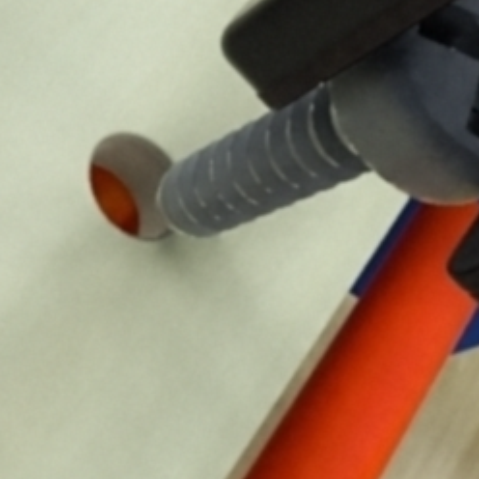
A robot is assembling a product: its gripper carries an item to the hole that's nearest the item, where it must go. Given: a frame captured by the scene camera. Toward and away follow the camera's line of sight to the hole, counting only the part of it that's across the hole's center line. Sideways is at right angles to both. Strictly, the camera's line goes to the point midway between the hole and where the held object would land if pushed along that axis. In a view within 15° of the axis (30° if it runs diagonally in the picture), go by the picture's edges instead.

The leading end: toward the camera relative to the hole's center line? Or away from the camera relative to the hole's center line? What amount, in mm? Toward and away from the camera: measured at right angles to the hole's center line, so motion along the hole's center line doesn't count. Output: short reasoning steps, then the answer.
Leading end at (177, 206), hole at (137, 185)
Gap along the axis ≈ 2.7 mm
Pushed straight in, it lands at (163, 215)
Its miss has a component of 6.7 px away from the camera
Scale that way ≈ 6.62 px/mm
Offset = 6.7 / 6.62 = 1.0 mm
Answer: away, 1.0 mm
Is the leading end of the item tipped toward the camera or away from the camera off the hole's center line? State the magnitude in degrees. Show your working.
If it were straight, the item would be seen about 43° from end-on
It's seen about 32° from end-on
Its rear end leans 43 - 32 = 11° toward the camera, so its leading end points away from the camera
Answer: away, 11 degrees
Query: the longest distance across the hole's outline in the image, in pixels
108 px
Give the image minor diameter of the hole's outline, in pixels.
81 px
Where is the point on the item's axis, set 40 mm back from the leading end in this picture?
(414, 95)
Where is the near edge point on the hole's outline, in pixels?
(101, 206)
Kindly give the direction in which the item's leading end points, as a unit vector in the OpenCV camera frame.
[-0.31, 0.21, 0.92]
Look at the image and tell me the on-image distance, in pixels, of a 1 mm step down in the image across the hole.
8.9
